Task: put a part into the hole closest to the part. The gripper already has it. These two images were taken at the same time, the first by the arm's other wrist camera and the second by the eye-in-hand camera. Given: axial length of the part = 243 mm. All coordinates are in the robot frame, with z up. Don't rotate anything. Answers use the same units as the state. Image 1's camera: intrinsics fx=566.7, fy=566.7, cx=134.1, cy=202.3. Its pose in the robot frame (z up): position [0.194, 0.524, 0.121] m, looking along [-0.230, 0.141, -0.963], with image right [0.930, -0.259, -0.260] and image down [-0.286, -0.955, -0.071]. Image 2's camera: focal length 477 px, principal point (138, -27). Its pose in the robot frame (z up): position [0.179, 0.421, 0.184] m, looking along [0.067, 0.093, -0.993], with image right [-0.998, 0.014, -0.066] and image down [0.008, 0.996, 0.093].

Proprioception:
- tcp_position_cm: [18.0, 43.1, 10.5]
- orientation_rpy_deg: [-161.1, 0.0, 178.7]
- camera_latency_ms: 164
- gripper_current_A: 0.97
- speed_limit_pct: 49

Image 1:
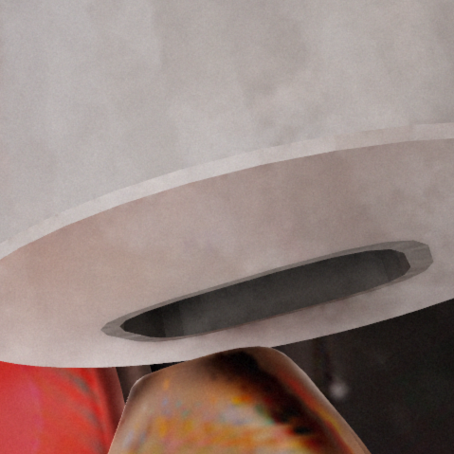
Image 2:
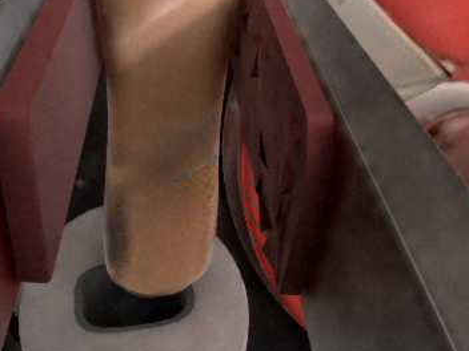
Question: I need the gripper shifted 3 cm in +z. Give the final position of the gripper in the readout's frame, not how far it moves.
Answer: [18.0, 43.1, 13.5]
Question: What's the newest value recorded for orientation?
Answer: [-161.1, 0.0, 178.7]
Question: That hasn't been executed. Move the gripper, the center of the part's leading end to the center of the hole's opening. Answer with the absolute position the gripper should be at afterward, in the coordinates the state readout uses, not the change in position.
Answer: [18.6, 43.7, 10.6]
